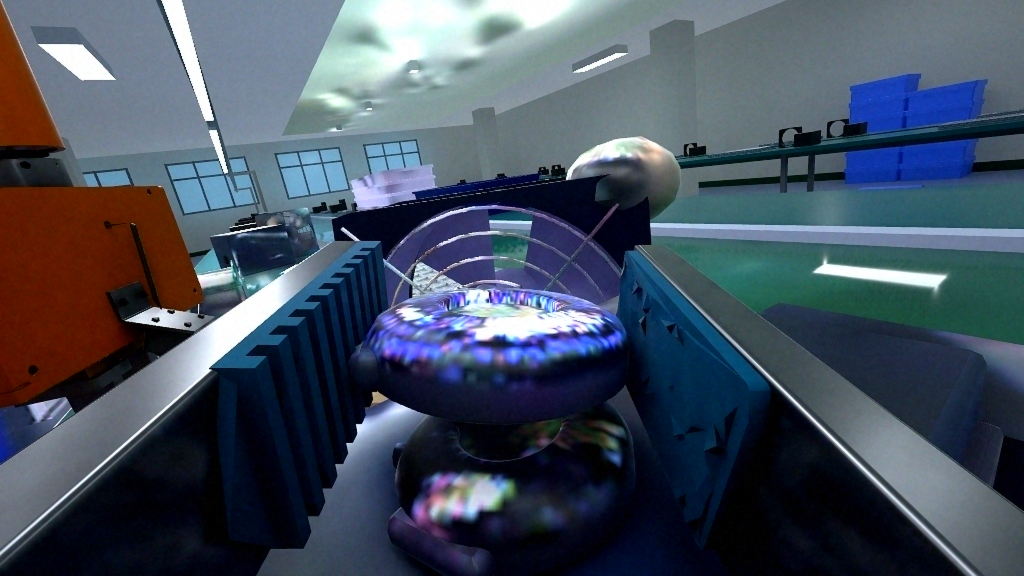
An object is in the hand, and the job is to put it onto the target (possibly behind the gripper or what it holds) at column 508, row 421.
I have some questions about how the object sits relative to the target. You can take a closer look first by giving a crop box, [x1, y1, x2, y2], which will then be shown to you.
[320, 186, 710, 576]
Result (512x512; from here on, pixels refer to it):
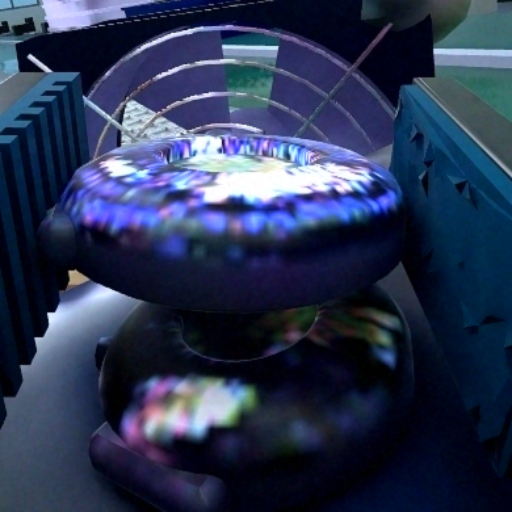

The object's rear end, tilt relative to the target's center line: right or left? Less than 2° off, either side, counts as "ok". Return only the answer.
Right

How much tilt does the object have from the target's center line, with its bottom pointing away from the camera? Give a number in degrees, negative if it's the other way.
-5

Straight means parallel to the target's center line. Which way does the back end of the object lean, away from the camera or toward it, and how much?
Away from the camera, 5 degrees.

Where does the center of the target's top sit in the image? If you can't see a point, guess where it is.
(248, 309)

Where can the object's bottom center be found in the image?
(234, 237)

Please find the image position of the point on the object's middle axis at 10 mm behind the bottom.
(236, 167)

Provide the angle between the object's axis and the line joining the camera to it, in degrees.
69

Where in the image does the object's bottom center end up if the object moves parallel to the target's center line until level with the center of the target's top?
(248, 310)

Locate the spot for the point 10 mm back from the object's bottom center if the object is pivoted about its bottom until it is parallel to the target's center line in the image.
(222, 170)
